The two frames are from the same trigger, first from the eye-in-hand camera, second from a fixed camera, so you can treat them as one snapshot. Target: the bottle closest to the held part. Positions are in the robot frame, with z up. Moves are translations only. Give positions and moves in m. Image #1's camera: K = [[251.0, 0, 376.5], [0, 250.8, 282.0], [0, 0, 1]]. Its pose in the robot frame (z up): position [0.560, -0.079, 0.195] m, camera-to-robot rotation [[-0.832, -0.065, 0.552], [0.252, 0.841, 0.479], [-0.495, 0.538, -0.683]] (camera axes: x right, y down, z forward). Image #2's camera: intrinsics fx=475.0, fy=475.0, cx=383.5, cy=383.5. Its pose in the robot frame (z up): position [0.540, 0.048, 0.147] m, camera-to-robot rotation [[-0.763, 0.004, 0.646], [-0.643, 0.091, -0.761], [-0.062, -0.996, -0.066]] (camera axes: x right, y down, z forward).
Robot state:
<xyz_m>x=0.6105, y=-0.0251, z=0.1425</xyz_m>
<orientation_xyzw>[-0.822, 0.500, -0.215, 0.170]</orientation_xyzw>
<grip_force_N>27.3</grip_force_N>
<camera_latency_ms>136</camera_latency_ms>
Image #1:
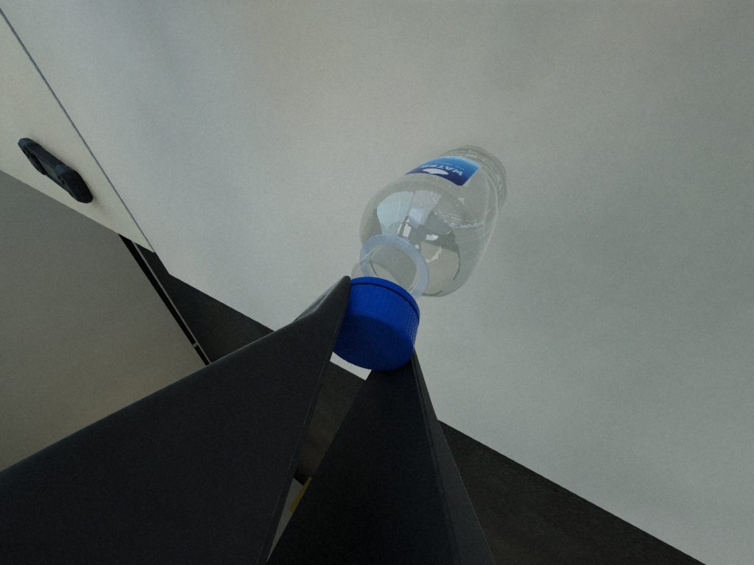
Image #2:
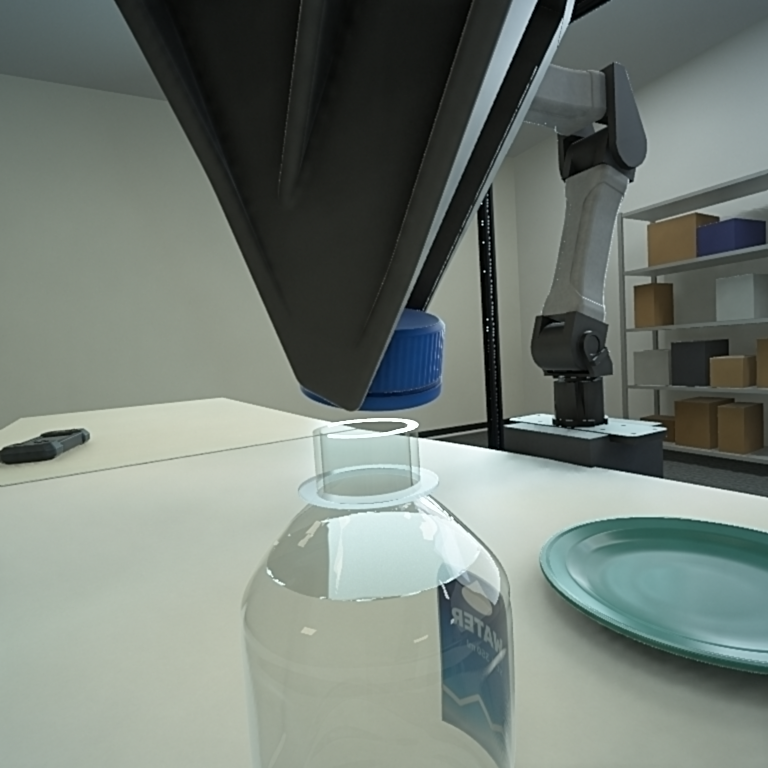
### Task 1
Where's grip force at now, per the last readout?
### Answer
27.3 N
